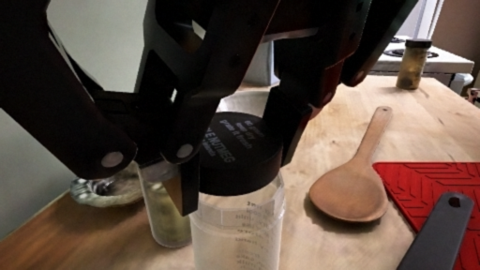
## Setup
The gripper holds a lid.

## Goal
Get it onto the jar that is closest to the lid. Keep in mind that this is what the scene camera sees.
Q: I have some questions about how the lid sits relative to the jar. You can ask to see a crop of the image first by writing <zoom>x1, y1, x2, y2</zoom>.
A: <zoom>140, 100, 310, 270</zoom>
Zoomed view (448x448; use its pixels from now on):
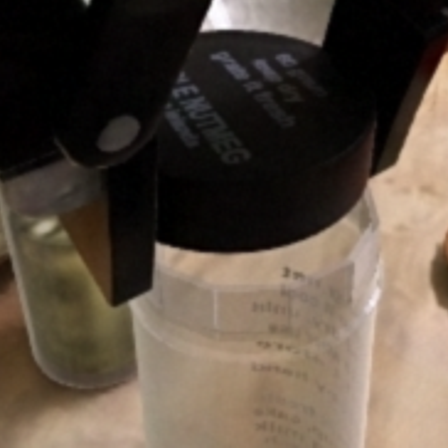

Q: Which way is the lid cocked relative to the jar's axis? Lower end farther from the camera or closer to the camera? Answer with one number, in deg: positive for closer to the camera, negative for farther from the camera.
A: -5

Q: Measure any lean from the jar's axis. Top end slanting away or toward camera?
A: toward

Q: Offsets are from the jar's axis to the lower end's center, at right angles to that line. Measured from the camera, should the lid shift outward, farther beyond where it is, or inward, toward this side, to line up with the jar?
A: Inward

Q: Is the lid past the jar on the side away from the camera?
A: Yes

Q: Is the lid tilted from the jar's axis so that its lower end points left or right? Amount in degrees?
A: 2° left

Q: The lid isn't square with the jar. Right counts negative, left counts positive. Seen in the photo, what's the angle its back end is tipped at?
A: -2°

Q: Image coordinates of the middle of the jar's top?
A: [253, 204]

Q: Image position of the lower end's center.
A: [229, 155]

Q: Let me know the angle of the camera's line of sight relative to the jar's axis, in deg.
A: 55

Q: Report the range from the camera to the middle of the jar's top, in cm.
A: 12.3 cm

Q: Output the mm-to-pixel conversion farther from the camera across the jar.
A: 3.3

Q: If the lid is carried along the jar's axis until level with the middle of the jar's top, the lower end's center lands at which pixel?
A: [231, 182]

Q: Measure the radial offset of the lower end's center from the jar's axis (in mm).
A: 8.3
